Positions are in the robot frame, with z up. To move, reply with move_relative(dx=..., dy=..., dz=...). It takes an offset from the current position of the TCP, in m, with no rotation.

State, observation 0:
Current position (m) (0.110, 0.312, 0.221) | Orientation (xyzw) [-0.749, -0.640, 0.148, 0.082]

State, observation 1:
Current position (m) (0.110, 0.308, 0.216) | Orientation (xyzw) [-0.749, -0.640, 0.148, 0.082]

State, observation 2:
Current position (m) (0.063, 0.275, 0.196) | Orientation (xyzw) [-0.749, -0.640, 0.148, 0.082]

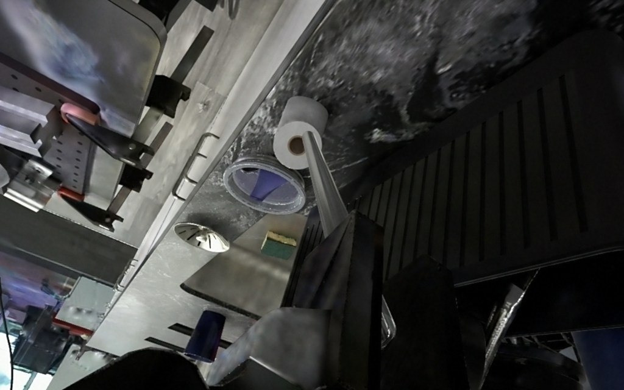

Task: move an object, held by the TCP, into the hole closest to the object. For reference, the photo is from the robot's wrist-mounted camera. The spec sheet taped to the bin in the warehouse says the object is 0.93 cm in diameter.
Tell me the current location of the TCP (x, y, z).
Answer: (0.063, 0.275, 0.196)
